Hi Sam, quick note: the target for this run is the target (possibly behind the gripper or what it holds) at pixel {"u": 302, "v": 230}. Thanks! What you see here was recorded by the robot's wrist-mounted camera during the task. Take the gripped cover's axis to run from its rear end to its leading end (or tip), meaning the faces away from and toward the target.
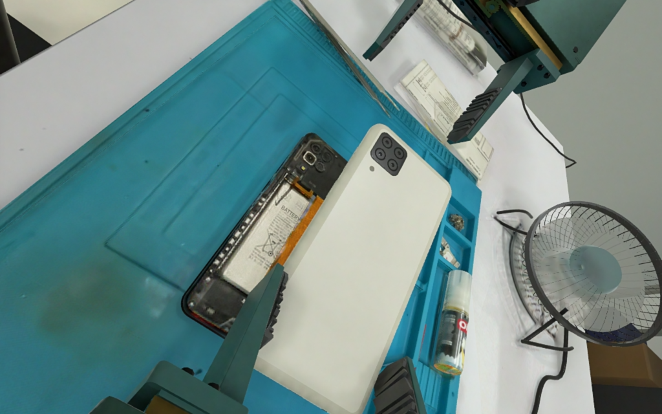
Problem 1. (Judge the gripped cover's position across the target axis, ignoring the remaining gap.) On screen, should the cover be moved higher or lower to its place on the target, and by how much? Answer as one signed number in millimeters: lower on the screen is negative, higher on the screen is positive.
+31.0 mm
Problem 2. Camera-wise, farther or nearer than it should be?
Farther
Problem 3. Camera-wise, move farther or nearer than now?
Nearer
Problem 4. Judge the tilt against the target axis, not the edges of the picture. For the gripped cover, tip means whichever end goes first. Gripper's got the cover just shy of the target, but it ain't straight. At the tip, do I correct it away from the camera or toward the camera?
Toward
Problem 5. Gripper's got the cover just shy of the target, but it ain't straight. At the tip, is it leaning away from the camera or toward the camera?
Away
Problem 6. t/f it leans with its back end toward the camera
true
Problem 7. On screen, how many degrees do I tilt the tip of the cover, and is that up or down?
5°, down
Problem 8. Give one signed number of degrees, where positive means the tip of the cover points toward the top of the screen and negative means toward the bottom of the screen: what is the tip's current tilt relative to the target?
5
